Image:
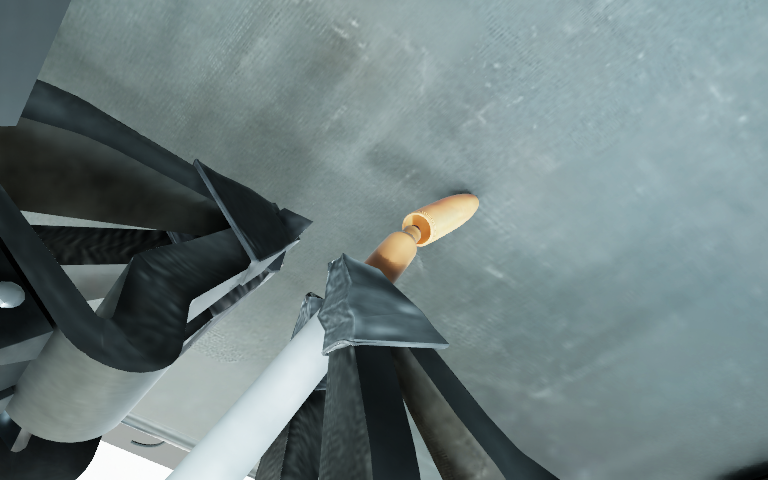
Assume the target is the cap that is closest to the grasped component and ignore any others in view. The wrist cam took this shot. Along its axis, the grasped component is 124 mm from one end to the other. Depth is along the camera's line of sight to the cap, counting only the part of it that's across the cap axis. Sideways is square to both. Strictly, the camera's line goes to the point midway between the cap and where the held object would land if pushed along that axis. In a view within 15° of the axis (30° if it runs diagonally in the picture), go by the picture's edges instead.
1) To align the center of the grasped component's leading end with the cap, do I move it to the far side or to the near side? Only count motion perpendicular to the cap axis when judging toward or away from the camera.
far side
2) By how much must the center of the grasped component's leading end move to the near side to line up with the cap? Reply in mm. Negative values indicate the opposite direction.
-5
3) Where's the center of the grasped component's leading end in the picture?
(417, 227)
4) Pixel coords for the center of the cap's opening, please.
(417, 229)
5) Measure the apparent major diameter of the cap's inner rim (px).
31 px
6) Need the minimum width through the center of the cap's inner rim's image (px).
26 px
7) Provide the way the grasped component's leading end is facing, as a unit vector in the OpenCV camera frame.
[0.43, -0.47, 0.77]
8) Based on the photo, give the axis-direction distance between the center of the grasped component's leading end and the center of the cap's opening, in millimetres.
8 mm
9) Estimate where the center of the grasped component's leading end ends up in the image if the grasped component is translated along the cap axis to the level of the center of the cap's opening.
(427, 222)
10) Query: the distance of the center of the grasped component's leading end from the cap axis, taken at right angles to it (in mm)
6 mm
